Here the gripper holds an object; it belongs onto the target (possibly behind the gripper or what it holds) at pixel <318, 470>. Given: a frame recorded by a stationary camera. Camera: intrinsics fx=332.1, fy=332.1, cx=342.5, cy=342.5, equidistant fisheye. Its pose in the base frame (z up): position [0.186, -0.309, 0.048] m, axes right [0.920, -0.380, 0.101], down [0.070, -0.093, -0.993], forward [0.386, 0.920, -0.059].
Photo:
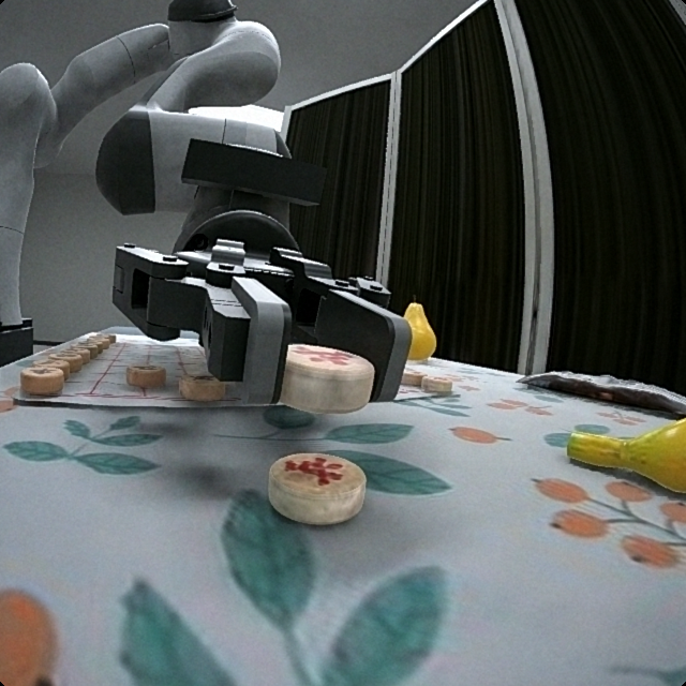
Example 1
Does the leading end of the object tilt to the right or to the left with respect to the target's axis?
Left
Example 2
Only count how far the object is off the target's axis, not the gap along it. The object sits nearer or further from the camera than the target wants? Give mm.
Nearer, 1.1 mm.
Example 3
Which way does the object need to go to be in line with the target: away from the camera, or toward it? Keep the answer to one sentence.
It needs to go away from the camera.
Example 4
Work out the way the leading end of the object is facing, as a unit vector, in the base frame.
[-0.02, 0.13, -0.99]
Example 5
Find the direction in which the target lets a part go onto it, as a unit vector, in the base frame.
[0.00, 0.00, -1.00]
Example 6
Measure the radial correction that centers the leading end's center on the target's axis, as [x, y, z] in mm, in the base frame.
[2.3, 0.3, 0.0]
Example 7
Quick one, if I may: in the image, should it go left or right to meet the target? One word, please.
right
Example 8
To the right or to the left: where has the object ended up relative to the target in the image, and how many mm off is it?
To the left, 2.0 mm
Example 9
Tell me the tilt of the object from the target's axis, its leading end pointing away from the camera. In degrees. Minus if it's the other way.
6.6
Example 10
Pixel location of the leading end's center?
[316, 395]
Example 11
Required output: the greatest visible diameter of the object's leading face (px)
104 px
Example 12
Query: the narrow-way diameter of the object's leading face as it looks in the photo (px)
35 px
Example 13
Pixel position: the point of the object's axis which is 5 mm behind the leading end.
[319, 375]
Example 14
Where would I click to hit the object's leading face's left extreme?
[265, 386]
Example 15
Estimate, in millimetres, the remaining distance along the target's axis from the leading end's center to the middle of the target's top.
20.0 mm
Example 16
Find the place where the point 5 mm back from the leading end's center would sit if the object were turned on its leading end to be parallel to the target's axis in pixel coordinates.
[318, 374]
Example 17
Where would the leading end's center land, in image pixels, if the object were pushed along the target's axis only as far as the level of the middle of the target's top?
[310, 471]
